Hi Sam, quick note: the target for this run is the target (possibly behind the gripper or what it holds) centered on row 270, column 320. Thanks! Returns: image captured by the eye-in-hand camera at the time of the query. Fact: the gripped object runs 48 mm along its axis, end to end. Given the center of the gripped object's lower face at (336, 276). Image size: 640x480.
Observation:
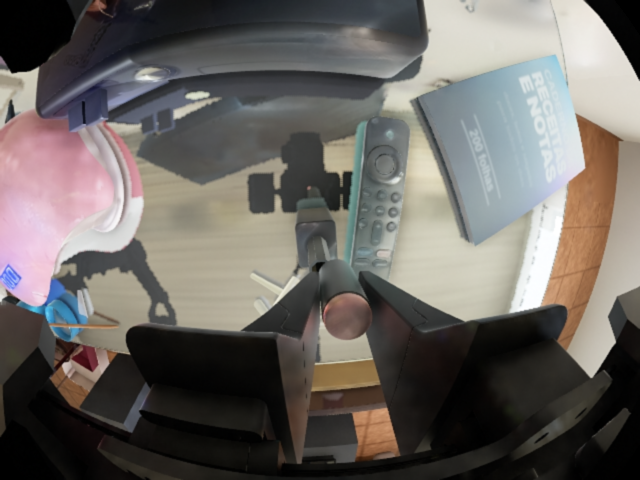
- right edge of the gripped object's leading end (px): (353, 272)
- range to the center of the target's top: 13.6 cm
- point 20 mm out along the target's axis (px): (323, 288)
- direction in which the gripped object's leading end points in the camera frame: [-0.02, -0.16, 0.99]
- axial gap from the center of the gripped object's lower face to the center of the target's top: 12 mm
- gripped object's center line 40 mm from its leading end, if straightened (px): (350, 327)
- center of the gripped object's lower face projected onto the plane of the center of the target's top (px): (333, 266)

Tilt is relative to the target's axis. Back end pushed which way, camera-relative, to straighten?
Away from the camera.

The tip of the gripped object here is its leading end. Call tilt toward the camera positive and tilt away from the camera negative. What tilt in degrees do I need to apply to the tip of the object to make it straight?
+10°

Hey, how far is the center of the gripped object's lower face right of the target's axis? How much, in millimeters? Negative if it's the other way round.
+7
